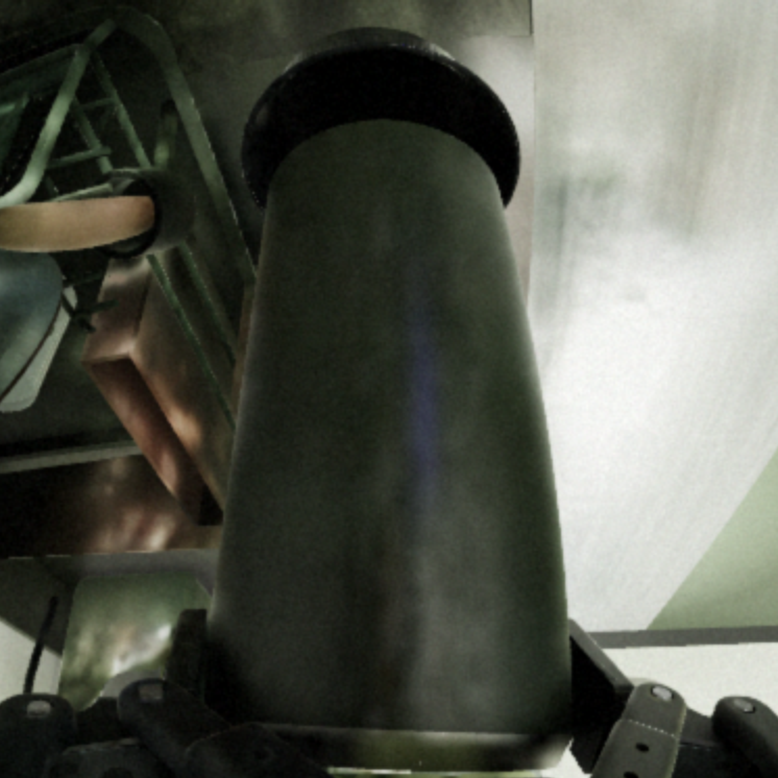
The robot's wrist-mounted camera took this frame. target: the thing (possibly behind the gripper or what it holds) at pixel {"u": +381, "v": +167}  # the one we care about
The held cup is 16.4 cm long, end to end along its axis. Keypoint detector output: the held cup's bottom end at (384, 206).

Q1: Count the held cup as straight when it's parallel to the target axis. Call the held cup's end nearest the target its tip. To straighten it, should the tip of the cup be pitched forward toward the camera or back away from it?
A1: The tip should be pitched back away from the camera.
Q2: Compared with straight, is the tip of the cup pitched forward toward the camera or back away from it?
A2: The tip is pitched forward toward the camera.
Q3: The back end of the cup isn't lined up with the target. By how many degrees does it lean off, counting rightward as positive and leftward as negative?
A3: -2°
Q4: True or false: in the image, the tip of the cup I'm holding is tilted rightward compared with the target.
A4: True
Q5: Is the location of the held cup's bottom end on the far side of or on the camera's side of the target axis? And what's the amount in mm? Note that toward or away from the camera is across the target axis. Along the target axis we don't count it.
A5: 9.0 mm to the far side
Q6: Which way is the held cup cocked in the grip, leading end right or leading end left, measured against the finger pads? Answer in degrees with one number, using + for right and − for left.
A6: 2
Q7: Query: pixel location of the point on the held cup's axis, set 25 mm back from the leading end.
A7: (388, 266)
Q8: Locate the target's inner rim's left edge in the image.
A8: (250, 180)
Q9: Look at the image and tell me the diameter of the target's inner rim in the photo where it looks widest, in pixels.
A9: 265
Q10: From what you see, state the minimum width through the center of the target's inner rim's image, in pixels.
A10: 213
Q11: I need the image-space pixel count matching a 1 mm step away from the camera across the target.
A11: 2.6
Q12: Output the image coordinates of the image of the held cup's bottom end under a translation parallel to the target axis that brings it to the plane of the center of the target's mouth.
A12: (382, 190)
